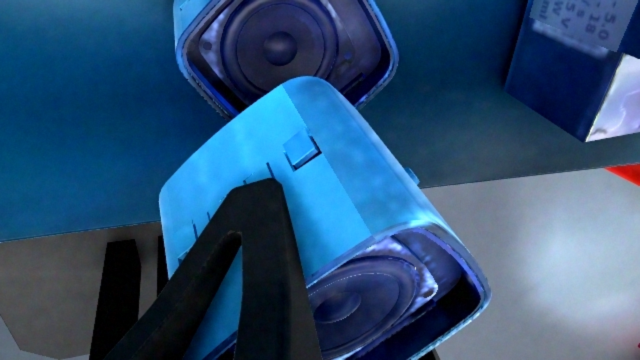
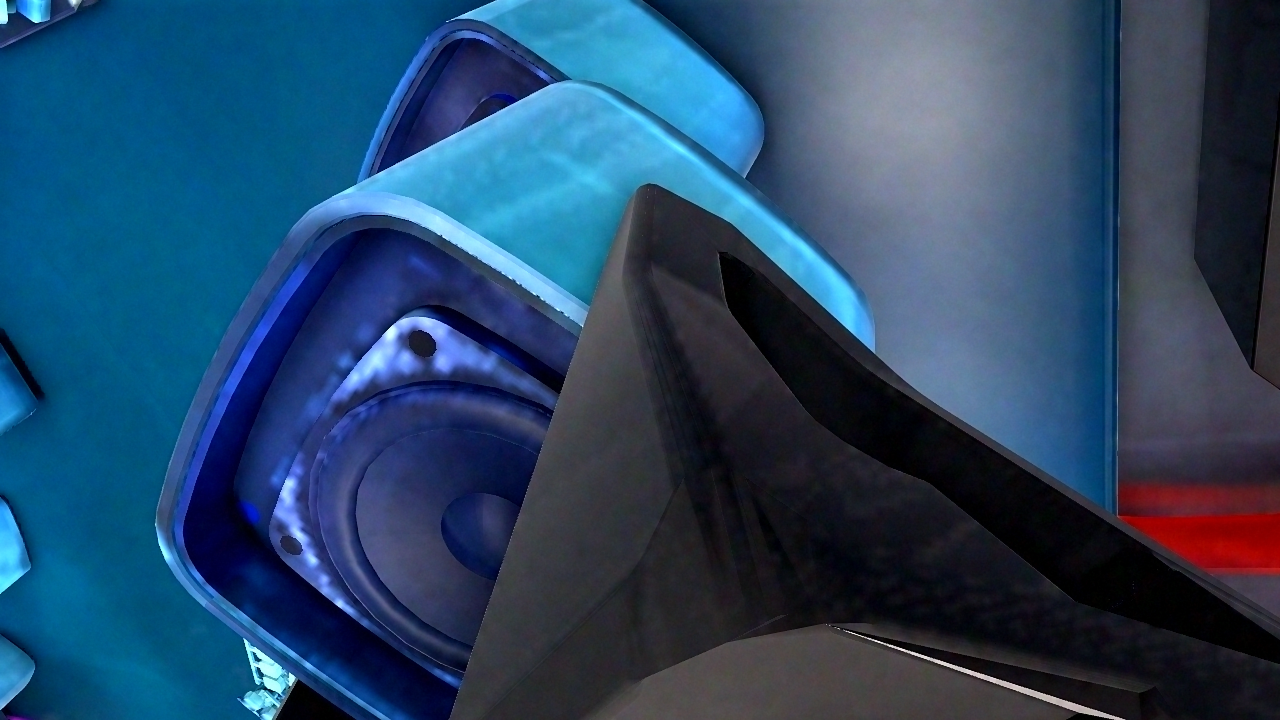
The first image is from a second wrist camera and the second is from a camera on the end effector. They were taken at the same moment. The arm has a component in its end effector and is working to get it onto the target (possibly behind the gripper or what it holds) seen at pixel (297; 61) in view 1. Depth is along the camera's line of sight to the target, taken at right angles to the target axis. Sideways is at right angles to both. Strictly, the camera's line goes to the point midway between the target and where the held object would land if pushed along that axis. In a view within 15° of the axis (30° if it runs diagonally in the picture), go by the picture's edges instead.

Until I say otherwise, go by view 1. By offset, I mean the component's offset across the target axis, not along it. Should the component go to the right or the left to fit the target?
It should go to the right.

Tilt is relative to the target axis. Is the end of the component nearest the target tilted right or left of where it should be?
left

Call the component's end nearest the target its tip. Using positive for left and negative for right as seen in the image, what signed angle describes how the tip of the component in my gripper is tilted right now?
2°

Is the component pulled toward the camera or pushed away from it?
pushed

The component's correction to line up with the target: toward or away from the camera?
Toward

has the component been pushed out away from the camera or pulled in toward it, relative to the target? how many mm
pushed out away from the camera, 26.6 mm

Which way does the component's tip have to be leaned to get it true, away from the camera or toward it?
Away

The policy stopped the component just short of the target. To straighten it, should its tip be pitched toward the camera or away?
Its tip should be pitched away from the camera.

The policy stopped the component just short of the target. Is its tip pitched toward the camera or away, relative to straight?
Its tip is pitched toward the camera.
